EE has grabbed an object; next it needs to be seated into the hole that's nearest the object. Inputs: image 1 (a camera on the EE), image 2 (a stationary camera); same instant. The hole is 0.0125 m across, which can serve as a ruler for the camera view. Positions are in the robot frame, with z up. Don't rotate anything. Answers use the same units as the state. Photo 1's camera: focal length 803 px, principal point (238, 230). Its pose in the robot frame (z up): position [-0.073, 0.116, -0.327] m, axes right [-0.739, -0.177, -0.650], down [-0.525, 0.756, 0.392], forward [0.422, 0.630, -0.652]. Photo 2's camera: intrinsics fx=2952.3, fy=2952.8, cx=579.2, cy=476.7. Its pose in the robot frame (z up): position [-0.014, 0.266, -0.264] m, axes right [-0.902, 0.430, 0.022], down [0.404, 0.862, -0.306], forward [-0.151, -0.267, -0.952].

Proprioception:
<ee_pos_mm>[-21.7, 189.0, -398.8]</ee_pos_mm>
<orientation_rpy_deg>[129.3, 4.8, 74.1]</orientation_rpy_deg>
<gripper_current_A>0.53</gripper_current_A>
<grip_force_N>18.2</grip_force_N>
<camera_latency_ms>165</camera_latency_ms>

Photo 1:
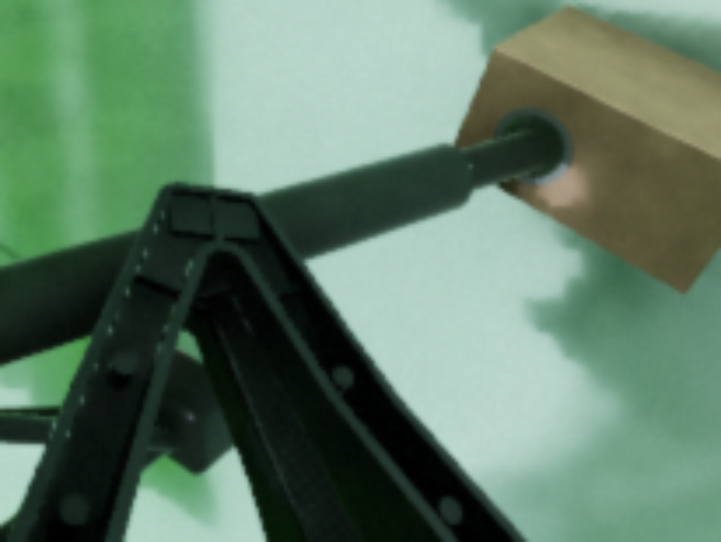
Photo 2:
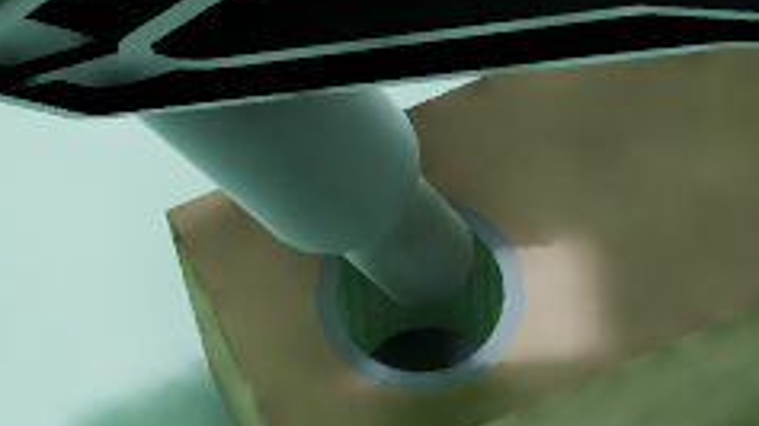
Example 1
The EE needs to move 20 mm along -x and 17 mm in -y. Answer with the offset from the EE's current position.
[-20.0, -17.0, 0.0]
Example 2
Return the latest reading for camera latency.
165 ms
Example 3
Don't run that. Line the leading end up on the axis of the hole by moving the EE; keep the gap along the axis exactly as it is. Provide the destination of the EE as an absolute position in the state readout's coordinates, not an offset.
[-20.6, 190.2, -398.8]
